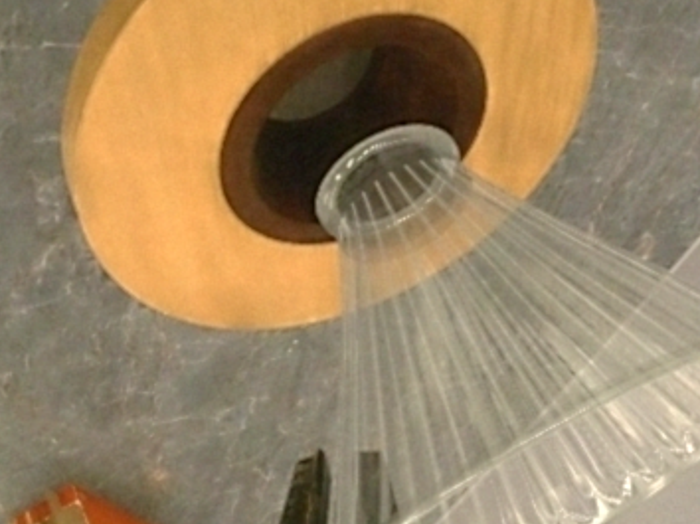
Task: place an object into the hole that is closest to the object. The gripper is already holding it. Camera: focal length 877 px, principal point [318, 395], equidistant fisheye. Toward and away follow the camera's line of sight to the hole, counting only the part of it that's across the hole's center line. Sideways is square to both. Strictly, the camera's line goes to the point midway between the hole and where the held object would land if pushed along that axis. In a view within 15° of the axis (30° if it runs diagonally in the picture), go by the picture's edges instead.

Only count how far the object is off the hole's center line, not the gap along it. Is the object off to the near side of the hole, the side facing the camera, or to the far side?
far

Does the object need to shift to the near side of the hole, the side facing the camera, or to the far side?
near

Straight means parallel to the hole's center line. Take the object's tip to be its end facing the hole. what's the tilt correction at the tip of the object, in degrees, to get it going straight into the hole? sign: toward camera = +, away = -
-5°

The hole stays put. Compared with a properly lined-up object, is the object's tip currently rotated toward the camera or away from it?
The tip is rotated 5° toward the camera.

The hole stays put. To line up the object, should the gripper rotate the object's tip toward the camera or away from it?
Rotate the tip 5° away from the camera.
